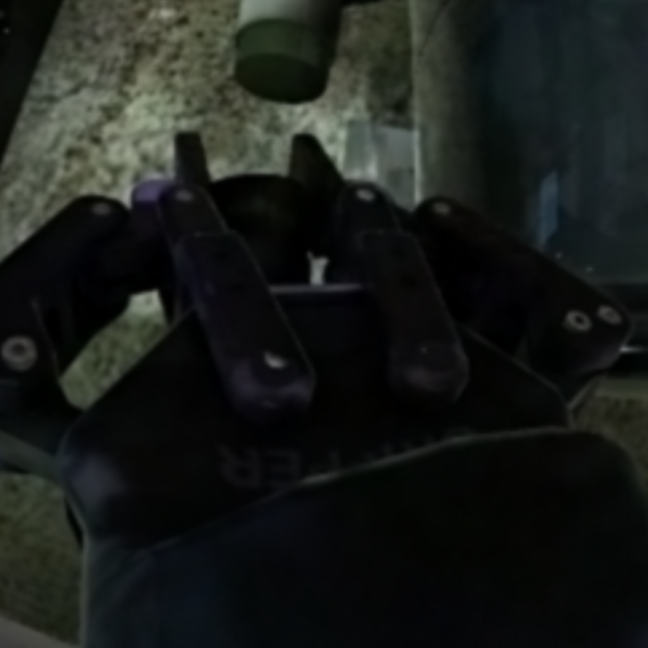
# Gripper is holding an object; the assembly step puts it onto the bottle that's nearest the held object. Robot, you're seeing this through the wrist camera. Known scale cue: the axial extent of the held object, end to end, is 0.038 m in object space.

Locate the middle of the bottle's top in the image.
(280, 80)
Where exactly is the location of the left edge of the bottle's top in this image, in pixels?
(232, 71)
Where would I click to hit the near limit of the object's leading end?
(254, 173)
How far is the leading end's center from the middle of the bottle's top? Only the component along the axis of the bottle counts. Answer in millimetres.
31.5 mm
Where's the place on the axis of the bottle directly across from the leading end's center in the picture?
(261, 182)
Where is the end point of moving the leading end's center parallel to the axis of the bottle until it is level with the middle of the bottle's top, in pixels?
(269, 97)
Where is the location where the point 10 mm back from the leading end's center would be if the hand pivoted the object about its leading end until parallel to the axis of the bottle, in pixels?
(244, 228)
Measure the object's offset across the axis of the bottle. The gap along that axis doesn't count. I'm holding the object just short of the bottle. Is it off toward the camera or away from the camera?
It's off away from the camera.
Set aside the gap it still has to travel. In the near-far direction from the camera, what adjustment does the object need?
Move it nearer the camera.
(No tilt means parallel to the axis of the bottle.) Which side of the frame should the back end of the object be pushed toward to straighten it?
Left
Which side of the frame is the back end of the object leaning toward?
Right
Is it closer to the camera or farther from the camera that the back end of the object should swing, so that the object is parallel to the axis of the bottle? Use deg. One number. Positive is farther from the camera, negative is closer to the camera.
2
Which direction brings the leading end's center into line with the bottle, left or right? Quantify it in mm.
2.1 mm right
